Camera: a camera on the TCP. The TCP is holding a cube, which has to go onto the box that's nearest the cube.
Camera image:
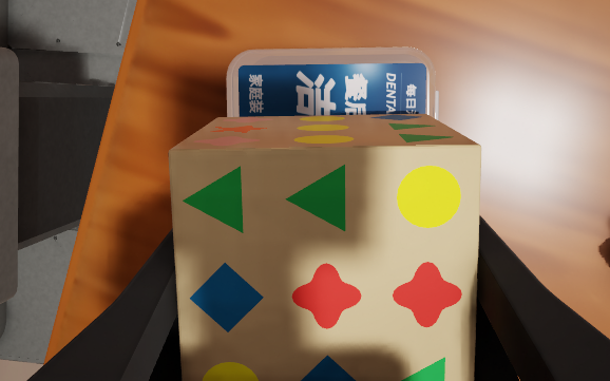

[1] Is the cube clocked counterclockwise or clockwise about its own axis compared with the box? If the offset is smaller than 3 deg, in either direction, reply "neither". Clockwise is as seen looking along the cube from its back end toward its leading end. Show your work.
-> Across its leading end, its midline runs from (221, 219) to (426, 216)
Matched to the box, that would run from (221, 218) to (426, 216)
So it's rolled about 0°
=> neither
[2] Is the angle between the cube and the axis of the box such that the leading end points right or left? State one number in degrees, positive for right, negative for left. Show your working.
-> Leading end at (323, 217)
50 mm back along its center line: (326, 286)
If it were straight, that would be at (296, 266)
The difference has a component of 29.4 px right
At about 5.24 px/mm, that's 29.4 / 5.24 = 5.6 mm
Its back end leans asin(5.6 / 50) = 6° that way, so its leading end points left
=> -6
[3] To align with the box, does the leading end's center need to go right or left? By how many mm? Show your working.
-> Leading end at (323, 217), box at (328, 208)
Gap along the axis ≈ 9.5 mm
Pushed straight on, it lands at (326, 211)
Its miss has a component of 1.6 px left
Scale that way ≈ 3.53 px/mm
Offset = 1.6 / 3.53 = 0.5 mm
=> 0.5 mm right
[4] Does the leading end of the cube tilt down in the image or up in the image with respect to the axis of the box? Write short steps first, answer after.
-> Leading end at (323, 217)
50 mm back along its center line: (326, 286)
If it were straight, that would be at (296, 266)
The difference has a component of 19.7 px down in the image
At about 5.14 px/mm, that's 19.7 / 5.14 = 3.8 mm
Its back end leans asin(3.8 / 50) = 4° that way, so its leading end points up in the image
=> up
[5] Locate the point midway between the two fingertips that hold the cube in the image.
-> (324, 228)
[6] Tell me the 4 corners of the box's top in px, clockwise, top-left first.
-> (224, 49), (435, 46), (431, 364), (230, 355)
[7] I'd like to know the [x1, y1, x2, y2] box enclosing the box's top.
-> [224, 46, 435, 364]
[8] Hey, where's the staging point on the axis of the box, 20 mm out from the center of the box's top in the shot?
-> (321, 221)
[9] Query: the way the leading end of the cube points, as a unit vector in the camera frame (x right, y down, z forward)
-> [0.01, -0.19, 0.98]
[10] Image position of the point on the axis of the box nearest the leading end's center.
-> (325, 214)
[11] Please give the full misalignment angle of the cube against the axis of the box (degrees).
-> 8
